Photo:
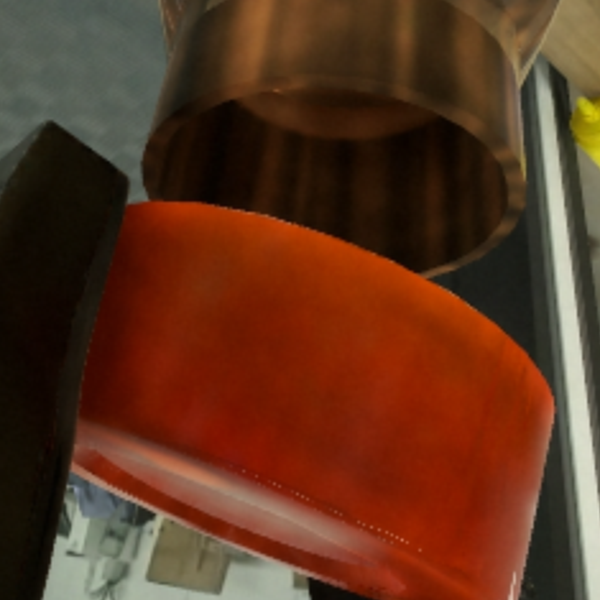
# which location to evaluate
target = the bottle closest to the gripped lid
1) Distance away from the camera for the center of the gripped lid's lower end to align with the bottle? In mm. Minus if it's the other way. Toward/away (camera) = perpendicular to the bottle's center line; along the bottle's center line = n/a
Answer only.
-2

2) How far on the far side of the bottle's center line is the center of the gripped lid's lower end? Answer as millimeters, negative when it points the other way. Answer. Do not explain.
2

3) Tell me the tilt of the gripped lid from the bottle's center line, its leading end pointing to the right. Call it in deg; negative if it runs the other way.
13

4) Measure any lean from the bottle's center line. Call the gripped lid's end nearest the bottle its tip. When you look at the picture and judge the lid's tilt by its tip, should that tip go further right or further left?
The tip should go further left.

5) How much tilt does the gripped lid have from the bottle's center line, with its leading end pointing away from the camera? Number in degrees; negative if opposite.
1
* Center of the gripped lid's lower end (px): (292, 349)
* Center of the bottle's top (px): (325, 204)
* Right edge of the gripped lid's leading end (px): (542, 436)
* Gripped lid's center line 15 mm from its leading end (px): (230, 519)
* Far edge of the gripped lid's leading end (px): (287, 416)
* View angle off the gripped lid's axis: 70°
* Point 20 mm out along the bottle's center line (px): (306, 406)
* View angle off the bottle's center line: 58°
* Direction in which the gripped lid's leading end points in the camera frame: [0.34, -0.80, 0.50]
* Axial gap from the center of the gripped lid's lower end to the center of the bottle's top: 15 mm
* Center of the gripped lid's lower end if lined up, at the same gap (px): (312, 344)
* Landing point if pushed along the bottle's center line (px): (307, 212)
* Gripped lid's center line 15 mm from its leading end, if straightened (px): (272, 531)
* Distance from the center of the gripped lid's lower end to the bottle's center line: 2 mm
